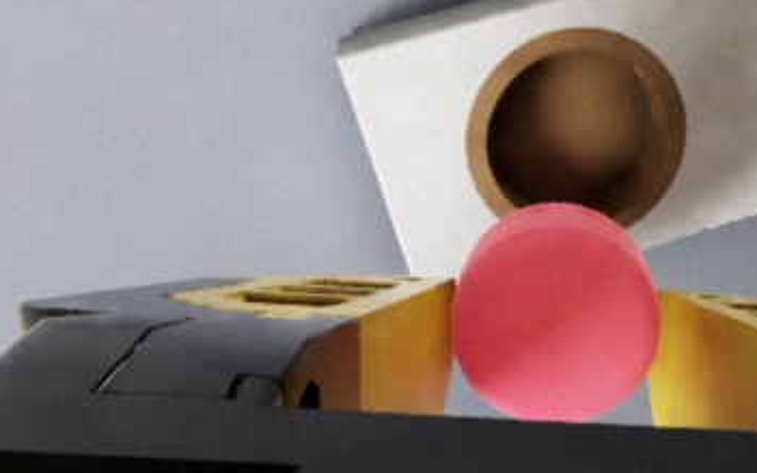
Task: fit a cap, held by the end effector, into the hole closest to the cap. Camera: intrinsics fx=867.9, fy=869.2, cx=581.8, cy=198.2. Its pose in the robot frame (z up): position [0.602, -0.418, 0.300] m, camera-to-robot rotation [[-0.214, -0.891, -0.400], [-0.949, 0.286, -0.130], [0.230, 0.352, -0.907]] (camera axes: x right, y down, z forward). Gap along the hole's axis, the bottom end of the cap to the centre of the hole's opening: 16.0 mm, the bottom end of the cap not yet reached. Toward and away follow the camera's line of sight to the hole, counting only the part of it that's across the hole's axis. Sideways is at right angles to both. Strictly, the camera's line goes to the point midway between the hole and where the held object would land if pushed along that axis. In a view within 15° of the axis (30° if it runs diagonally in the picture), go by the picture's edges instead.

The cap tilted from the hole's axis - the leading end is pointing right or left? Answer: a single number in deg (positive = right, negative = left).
7
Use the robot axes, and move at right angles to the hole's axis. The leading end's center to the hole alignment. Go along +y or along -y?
-y
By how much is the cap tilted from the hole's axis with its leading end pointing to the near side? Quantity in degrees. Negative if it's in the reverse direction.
-12
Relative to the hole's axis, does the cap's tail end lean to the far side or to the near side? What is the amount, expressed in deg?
near side, 12 degrees
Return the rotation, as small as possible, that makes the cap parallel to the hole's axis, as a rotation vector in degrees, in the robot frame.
[10, -10, 0]
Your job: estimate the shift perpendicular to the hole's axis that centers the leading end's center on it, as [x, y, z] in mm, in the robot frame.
[18.6, -12.0, 0.0]
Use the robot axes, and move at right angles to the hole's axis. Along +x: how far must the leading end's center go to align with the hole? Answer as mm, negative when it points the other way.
19
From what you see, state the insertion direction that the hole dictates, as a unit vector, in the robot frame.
[0.00, 0.00, -1.00]
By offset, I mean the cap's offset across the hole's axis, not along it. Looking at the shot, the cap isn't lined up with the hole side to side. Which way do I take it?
Right
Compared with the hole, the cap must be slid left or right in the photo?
Right
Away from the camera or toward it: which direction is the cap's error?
Away from the camera.
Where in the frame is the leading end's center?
(555, 294)
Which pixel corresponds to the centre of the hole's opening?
(578, 140)
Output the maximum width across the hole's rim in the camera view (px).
186 px
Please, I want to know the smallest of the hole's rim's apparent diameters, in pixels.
173 px
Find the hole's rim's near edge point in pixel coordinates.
(535, 60)
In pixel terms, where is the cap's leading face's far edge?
(599, 371)
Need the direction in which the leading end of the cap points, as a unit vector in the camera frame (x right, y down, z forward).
[-0.03, -0.24, 0.97]
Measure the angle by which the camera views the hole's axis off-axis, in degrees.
22 degrees
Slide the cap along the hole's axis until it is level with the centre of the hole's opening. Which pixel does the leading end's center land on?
(537, 254)
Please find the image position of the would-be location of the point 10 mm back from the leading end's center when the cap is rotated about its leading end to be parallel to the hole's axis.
(569, 323)
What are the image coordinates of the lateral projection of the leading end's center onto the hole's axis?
(601, 170)
